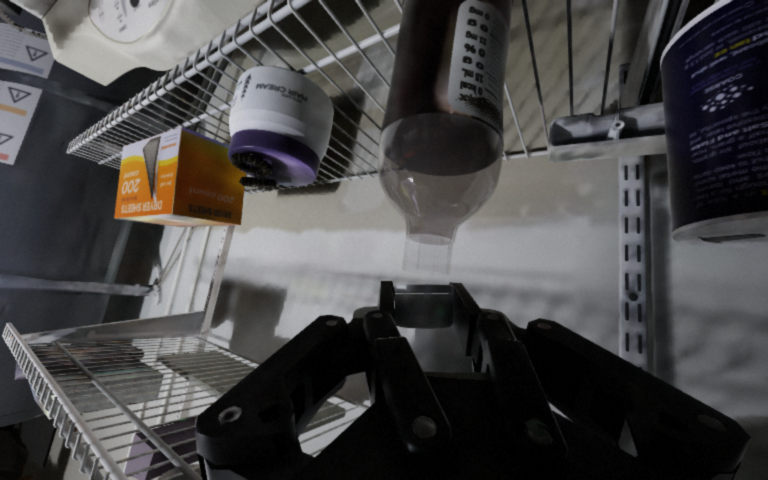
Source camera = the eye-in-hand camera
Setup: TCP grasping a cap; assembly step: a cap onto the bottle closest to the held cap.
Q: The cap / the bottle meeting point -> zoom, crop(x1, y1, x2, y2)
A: crop(370, 260, 470, 360)
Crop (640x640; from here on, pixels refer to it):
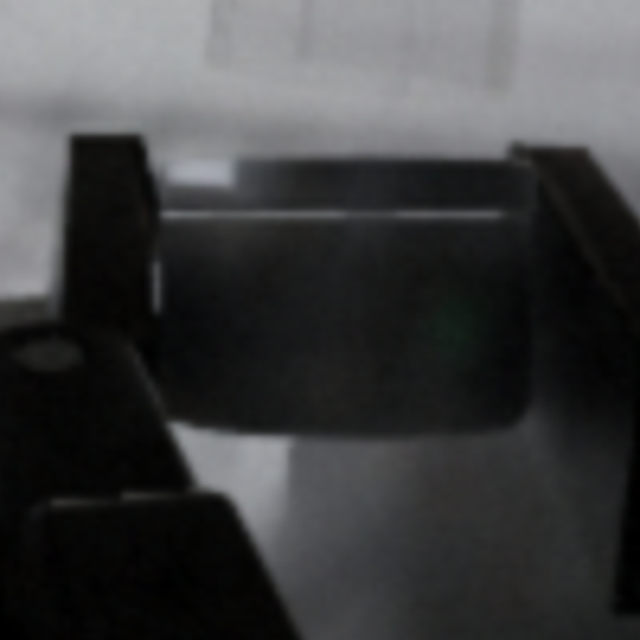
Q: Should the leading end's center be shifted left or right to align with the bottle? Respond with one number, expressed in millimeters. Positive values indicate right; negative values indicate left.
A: 0
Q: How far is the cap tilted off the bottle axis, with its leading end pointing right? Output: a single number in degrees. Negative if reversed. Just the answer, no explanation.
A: -8
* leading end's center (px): [342, 163]
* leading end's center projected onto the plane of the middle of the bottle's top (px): [352, 82]
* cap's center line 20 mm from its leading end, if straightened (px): [313, 411]
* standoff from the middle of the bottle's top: 7 mm
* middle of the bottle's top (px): [354, 83]
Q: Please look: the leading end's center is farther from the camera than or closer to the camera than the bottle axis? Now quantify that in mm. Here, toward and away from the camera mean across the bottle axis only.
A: Unclear from this view: somewhere between 7 mm closer and 18 mm farther. A closer look or another angle would help.
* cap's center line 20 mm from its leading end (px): [347, 414]
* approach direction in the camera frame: [0.14, -0.97, 0.18]
